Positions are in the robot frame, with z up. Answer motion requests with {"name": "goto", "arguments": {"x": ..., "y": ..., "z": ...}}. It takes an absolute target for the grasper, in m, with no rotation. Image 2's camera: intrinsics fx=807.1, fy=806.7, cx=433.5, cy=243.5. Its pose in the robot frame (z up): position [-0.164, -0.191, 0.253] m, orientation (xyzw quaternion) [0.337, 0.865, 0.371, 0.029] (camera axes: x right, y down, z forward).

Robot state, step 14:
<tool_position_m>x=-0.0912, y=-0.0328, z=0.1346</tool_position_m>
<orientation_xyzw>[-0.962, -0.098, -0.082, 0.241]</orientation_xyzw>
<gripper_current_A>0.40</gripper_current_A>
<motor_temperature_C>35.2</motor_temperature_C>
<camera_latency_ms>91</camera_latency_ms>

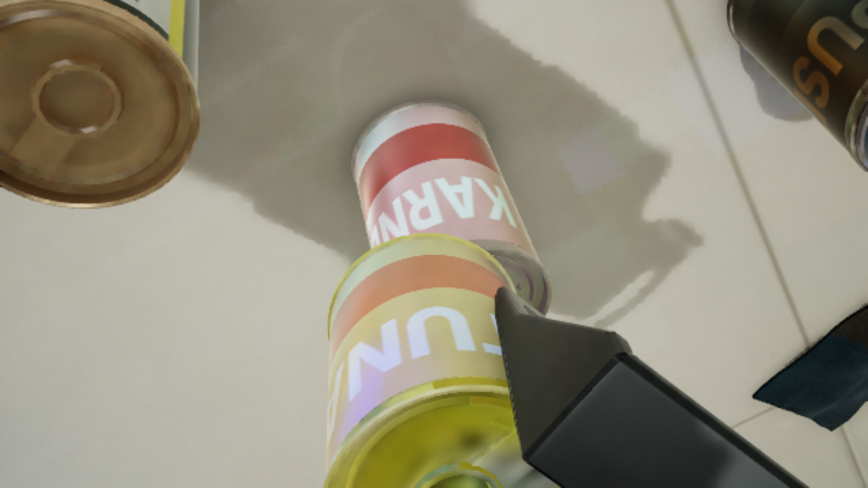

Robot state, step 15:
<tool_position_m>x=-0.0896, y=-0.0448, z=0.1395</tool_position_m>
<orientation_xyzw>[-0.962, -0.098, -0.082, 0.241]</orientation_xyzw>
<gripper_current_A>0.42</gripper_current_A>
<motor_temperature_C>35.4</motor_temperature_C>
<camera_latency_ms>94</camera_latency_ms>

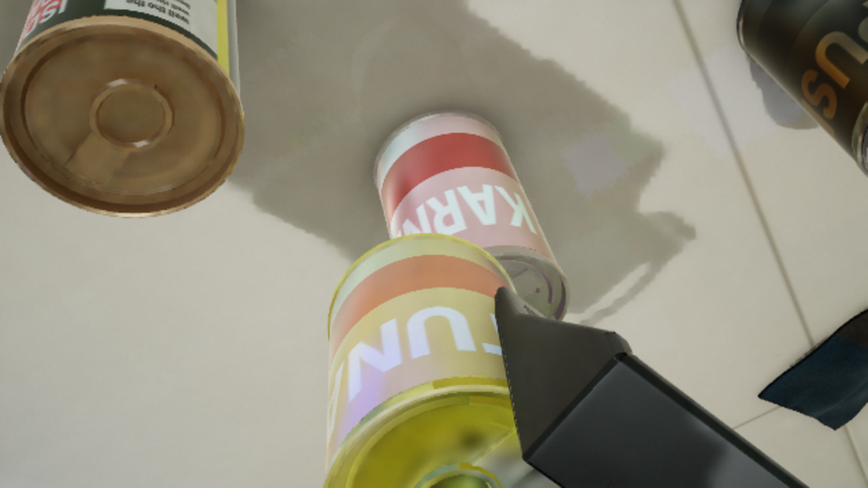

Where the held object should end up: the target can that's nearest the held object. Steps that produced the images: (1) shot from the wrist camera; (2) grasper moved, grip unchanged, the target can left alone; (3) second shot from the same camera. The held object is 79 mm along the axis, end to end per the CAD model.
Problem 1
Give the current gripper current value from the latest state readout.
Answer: 0.42 A
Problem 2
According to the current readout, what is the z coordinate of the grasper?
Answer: 0.1395
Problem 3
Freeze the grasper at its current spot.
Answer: {"name": "goto", "arguments": {"x": -0.0896, "y": -0.0448, "z": 0.1395}}
